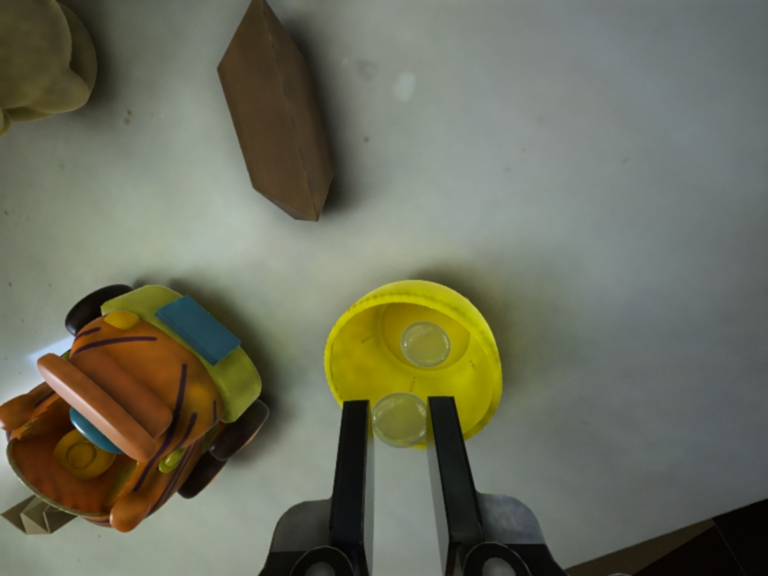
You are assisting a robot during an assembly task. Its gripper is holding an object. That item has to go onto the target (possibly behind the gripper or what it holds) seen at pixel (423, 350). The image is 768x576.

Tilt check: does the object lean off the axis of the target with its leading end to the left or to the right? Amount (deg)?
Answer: Left, 15°

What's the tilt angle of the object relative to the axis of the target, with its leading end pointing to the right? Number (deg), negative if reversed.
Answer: -15

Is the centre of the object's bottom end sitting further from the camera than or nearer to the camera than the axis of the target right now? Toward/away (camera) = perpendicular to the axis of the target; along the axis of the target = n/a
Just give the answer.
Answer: Further

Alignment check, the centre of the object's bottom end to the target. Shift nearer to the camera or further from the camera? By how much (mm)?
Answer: Nearer, 3.7 mm
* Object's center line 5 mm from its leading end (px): [401, 426]
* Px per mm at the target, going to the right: 2.6
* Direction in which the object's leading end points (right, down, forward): [0.01, -0.43, 0.90]
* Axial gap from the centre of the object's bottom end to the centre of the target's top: 32.9 mm
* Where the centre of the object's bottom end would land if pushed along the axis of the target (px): [419, 358]
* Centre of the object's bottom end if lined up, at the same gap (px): [405, 406]
